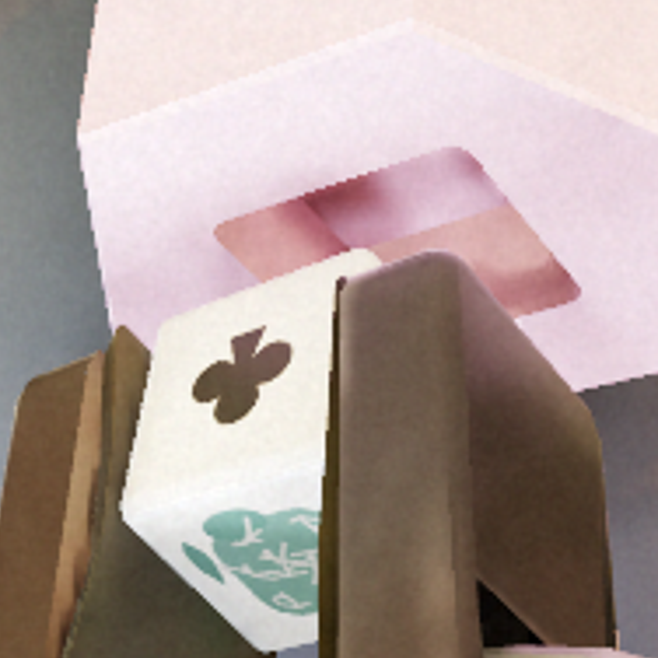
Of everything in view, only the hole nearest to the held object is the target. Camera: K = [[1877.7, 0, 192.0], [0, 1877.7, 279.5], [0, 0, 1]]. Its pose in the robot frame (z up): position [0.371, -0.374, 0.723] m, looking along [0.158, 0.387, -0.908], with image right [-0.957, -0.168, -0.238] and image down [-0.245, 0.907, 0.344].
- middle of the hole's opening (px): (398, 263)
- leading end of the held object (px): (326, 356)
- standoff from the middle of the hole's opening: 6.2 mm
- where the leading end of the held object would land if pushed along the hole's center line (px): (330, 275)
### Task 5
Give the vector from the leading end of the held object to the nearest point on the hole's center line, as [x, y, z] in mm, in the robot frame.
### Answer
[-4.1, -2.1, 0.4]
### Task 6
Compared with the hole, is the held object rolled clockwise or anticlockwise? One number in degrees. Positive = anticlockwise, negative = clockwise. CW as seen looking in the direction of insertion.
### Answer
1.9
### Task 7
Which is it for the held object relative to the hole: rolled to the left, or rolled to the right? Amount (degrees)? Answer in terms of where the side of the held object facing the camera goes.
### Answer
left, 1.9°
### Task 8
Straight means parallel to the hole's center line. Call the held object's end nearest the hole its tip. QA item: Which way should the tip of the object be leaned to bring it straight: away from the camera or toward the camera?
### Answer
The tip should be leaned 9.1° toward the camera.
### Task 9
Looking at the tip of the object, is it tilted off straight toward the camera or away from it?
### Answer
Away
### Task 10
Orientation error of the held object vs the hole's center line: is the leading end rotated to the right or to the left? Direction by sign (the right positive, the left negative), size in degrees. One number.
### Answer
3.5
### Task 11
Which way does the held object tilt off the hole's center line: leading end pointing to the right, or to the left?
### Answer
right
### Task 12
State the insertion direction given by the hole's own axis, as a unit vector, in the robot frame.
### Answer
[0.21, -0.55, -0.81]
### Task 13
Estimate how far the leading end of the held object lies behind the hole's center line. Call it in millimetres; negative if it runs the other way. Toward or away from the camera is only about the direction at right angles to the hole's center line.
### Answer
1.7
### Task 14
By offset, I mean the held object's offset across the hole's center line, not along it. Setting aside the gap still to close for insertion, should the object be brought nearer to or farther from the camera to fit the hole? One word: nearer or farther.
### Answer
nearer
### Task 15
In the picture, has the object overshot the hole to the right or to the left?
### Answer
It has overshot to the left.
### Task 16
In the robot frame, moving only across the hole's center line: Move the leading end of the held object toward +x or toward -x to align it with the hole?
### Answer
-x
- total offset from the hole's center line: 4.7 mm
